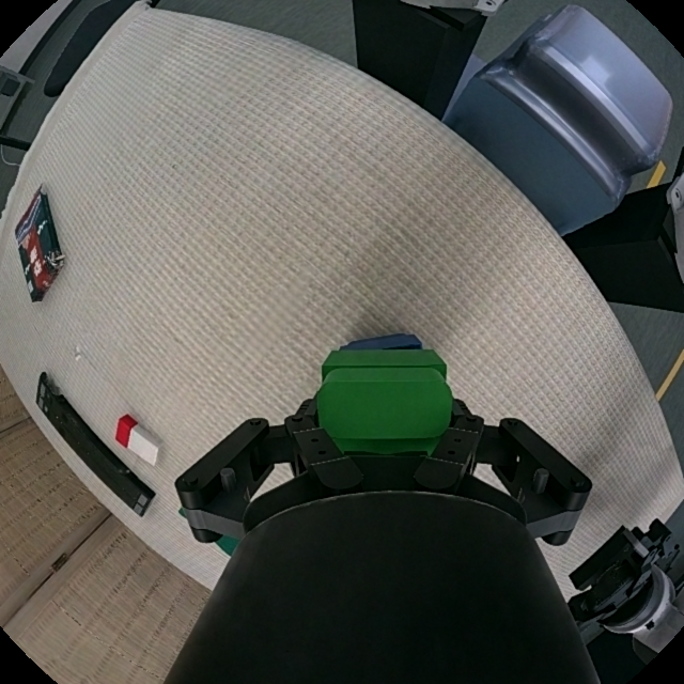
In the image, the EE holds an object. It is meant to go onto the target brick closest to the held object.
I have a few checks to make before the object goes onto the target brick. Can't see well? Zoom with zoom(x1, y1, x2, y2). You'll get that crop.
zoom(260, 300, 470, 510)
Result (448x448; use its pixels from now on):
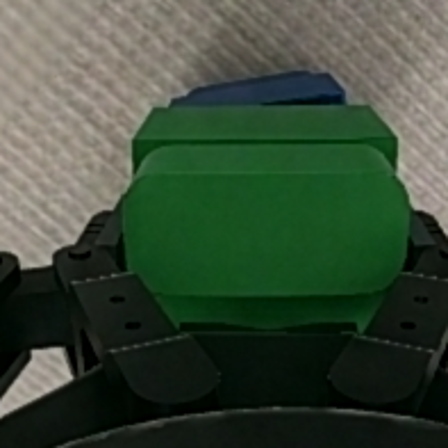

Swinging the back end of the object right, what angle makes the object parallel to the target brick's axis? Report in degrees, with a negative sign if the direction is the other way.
1

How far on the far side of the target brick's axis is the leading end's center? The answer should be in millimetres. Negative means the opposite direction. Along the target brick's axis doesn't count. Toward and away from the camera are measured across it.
-6

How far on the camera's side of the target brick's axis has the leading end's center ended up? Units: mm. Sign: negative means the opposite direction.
6

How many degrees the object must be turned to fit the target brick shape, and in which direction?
9° counterclockwise

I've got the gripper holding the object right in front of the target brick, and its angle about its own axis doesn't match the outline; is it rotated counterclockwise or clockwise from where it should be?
It's rotated 9° clockwise from where it should be.

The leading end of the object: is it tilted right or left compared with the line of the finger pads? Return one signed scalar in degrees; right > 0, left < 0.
0
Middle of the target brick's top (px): [266, 191]
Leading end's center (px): [261, 209]
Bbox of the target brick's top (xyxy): [161, 88, 363, 284]
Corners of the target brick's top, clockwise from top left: [161, 118], [344, 88], [363, 257], [193, 284]
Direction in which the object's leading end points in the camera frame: [0.11, -0.19, 0.98]
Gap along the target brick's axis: 32 mm
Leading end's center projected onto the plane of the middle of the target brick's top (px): [257, 175]
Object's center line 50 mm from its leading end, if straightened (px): [270, 288]
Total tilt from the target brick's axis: 1°
